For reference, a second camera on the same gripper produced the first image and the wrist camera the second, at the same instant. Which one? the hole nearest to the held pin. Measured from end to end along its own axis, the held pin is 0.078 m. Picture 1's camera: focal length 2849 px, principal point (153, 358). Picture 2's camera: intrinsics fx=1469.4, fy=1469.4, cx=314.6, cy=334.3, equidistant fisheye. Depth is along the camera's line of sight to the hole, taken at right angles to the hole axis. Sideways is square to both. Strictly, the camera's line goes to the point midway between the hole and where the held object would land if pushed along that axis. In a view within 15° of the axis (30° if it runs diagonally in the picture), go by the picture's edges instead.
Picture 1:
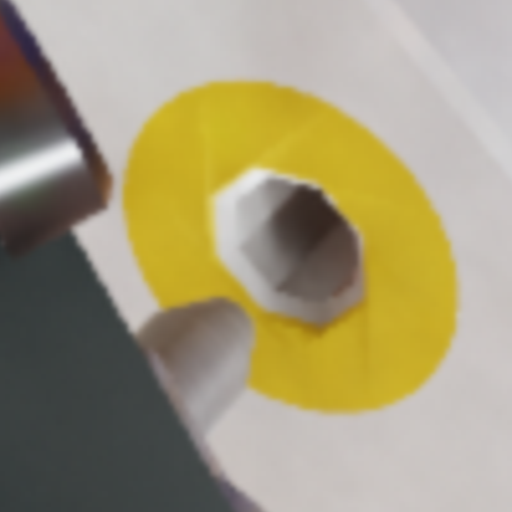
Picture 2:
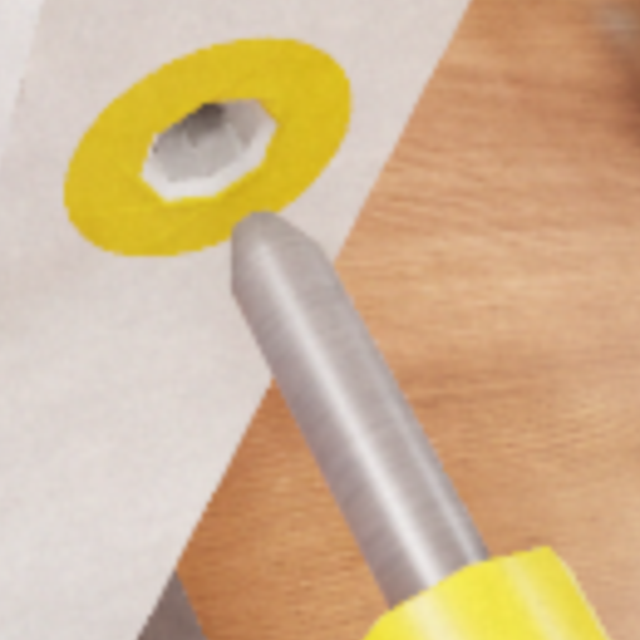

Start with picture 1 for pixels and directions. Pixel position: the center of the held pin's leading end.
(228, 321)
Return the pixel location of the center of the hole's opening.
(287, 250)
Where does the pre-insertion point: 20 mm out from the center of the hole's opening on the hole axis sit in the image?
(132, 408)
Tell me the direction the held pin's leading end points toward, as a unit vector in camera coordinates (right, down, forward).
[0.49, -0.52, 0.70]
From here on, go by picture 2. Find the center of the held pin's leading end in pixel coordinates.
(253, 225)
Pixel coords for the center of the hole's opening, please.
(210, 153)
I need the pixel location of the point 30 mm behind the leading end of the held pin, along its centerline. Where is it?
(418, 539)
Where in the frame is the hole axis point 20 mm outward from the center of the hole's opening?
(313, 339)
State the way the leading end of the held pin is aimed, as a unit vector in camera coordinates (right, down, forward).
[-0.40, -0.77, 0.50]
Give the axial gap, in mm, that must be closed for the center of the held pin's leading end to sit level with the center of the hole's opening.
8.7 mm
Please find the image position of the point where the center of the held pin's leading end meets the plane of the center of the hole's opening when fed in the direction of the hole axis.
(211, 148)
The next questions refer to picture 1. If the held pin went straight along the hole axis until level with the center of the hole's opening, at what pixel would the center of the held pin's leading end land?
(293, 256)
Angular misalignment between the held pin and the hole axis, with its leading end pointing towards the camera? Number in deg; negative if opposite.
-2
